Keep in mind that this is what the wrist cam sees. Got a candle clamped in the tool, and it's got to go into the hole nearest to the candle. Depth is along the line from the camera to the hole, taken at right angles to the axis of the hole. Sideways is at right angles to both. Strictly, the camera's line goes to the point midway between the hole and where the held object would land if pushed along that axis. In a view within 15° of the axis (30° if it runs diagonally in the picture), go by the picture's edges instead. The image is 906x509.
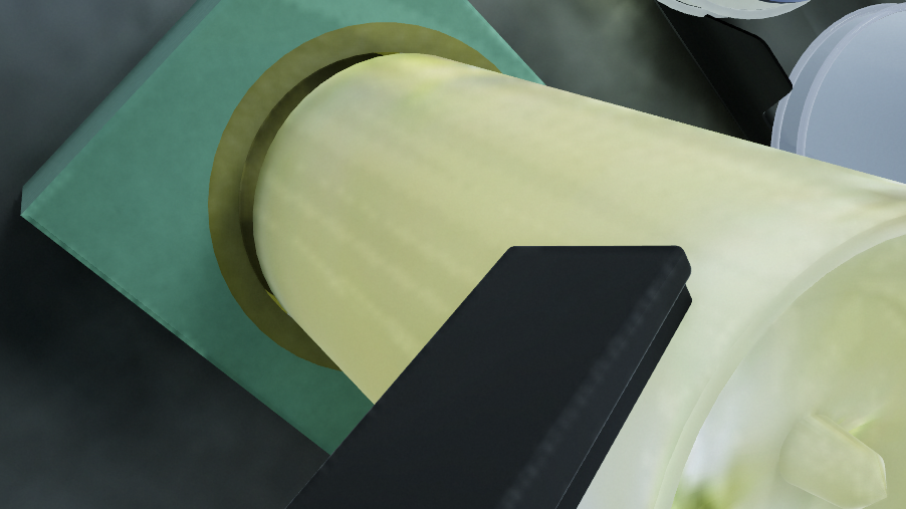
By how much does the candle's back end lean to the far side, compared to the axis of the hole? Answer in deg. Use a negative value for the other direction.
+7
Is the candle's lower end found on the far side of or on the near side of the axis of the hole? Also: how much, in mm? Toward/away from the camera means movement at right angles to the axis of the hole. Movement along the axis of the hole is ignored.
near side, 1 mm
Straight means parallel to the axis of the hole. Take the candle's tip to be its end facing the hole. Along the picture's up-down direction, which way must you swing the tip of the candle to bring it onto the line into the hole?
Downward
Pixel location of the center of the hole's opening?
x=388, y=202
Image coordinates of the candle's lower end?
x=400, y=206
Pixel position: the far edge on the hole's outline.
x=509, y=257
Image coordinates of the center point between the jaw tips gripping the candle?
x=706, y=492
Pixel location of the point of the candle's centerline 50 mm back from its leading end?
x=501, y=266
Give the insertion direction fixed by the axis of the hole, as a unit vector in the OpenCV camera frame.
[-0.37, -0.16, 0.91]
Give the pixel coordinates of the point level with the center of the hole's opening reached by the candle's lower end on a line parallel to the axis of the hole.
x=384, y=199
